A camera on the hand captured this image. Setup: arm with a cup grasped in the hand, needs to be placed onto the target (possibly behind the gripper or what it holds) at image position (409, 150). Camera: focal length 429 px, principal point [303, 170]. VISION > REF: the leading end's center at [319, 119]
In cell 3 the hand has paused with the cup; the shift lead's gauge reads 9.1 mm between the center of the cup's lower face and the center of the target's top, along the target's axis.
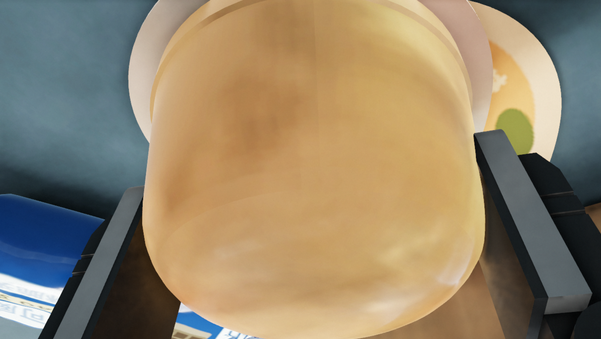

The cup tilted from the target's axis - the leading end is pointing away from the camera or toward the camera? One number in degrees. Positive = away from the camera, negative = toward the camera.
-10
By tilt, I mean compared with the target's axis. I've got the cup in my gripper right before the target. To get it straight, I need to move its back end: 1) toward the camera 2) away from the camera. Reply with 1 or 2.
1
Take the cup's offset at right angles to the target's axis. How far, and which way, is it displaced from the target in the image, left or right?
22.7 mm left
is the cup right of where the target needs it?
no
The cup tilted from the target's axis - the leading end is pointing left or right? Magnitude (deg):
1° right
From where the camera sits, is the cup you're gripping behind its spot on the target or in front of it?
In front
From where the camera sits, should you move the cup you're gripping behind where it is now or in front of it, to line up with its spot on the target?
Behind
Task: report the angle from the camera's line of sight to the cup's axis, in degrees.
44
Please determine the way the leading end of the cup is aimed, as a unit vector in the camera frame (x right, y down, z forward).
[-0.01, -0.78, 0.63]
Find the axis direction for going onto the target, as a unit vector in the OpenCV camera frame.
[0.01, -0.65, 0.76]
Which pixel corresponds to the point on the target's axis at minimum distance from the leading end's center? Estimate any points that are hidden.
[415, 170]
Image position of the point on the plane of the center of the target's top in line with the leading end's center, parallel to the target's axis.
[318, 100]
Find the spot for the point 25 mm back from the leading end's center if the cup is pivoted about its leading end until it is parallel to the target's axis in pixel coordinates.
[321, 185]
